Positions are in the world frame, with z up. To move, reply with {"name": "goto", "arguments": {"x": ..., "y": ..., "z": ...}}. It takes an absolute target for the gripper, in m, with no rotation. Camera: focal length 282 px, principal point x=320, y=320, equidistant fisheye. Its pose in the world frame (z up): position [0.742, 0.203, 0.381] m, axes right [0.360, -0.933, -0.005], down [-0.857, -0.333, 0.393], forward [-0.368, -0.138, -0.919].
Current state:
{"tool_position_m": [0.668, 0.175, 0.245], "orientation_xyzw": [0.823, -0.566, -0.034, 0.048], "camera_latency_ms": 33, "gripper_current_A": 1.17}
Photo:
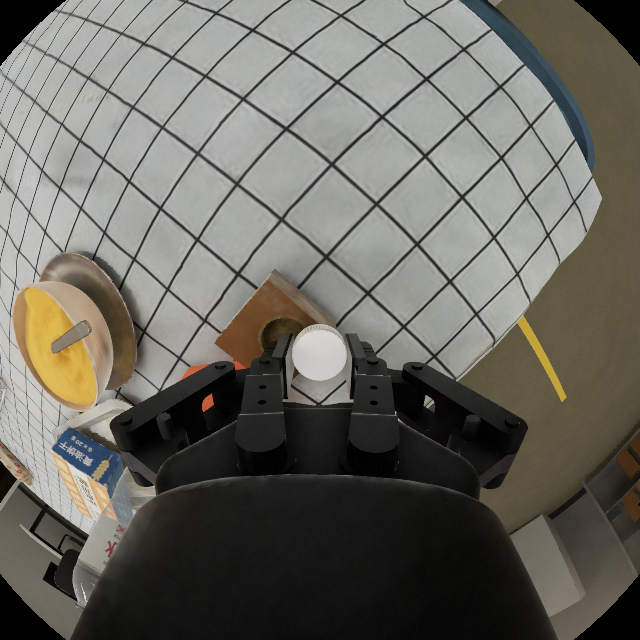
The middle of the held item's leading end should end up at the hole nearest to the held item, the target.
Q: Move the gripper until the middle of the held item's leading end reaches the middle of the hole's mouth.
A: {"name": "goto", "arguments": {"x": 0.658, "y": 0.194, "z": 0.230}}
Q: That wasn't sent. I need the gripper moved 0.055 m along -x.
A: {"name": "goto", "arguments": {"x": 0.613, "y": 0.175, "z": 0.245}}
